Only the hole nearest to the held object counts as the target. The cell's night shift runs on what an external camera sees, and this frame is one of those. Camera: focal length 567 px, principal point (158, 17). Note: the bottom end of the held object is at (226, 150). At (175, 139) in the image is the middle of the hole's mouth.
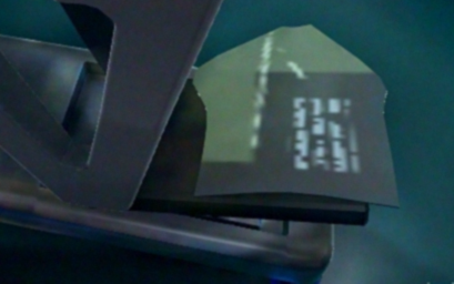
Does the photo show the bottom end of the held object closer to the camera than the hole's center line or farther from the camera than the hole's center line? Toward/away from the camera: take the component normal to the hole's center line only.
Closer
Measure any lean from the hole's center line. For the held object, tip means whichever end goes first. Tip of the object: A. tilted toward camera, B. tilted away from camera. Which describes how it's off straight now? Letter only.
A
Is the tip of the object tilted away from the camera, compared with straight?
No
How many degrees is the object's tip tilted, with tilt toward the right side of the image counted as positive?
11°
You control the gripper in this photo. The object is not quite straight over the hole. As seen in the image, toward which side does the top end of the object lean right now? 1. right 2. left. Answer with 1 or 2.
2
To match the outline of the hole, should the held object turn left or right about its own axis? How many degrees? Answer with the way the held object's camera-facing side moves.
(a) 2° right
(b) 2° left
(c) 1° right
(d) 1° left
b
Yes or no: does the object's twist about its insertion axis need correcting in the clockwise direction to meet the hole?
Yes
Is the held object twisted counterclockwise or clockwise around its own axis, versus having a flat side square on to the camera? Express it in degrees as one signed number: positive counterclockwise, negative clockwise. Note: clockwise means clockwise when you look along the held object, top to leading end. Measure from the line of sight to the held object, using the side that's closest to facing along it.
-9
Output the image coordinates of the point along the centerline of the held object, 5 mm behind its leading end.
(224, 133)
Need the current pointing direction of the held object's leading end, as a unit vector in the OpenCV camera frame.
[0.14, 0.82, 0.56]
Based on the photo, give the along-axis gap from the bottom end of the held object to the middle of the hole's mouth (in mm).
12.7 mm
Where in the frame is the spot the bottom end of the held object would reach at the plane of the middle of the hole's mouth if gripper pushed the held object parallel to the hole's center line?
(221, 177)
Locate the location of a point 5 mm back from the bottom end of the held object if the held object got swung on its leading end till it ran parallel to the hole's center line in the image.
(229, 138)
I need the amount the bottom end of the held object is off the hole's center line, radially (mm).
14.3 mm
